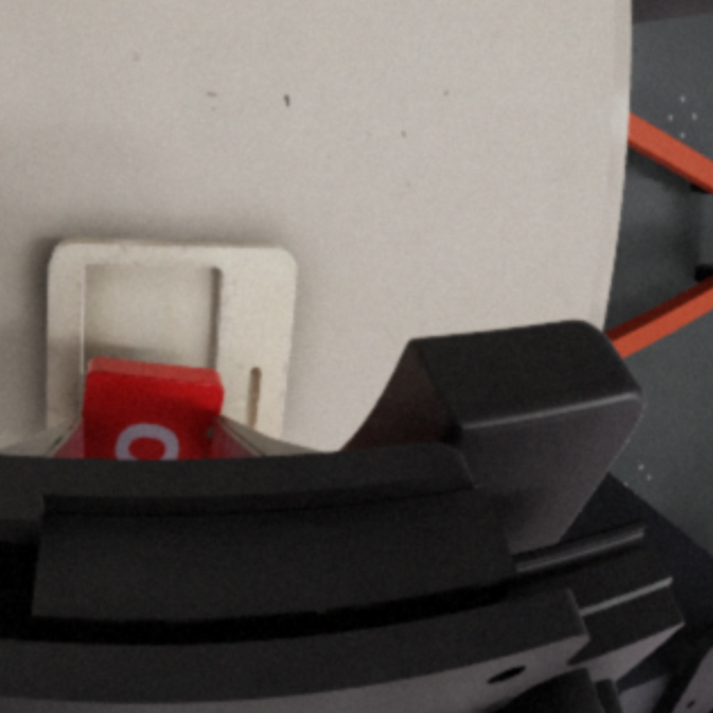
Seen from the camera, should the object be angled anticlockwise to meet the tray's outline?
Yes

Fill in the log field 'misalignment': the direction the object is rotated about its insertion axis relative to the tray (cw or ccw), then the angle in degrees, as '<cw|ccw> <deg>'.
cw 5

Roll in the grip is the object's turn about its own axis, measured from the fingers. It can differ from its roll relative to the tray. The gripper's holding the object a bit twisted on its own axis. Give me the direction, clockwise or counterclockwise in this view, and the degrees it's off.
Clockwise, 7°

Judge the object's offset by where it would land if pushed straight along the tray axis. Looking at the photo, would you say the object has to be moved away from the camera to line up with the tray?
No
